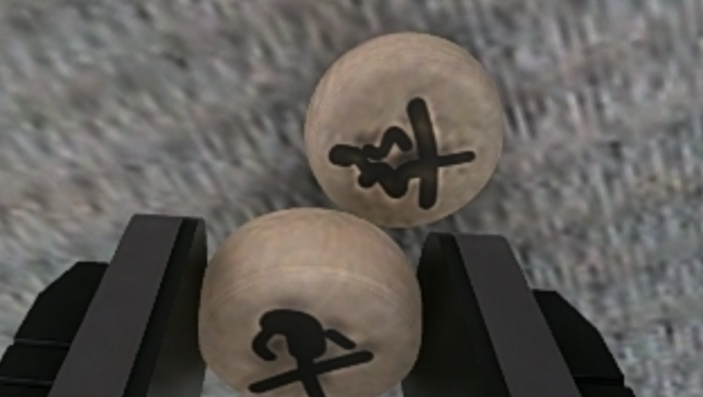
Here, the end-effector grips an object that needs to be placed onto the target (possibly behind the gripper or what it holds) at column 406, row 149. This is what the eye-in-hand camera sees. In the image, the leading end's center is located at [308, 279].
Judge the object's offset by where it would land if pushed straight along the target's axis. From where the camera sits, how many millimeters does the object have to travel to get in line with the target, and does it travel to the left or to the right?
14 mm, to the right
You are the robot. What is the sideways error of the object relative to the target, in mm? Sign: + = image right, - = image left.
-14 mm
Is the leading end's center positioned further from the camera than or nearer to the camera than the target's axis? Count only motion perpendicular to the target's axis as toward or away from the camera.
Further
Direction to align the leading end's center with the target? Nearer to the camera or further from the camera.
Nearer
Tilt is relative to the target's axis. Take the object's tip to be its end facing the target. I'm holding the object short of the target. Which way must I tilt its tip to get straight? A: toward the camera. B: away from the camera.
B
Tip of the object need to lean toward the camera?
No
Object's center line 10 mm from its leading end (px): [307, 348]
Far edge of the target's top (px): [411, 231]
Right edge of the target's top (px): [506, 135]
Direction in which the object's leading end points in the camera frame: [0.06, -0.65, 0.75]
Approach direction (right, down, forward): [0.07, -0.51, 0.86]
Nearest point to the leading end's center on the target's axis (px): [419, 191]
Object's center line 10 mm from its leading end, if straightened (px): [307, 336]
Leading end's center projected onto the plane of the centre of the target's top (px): [309, 230]
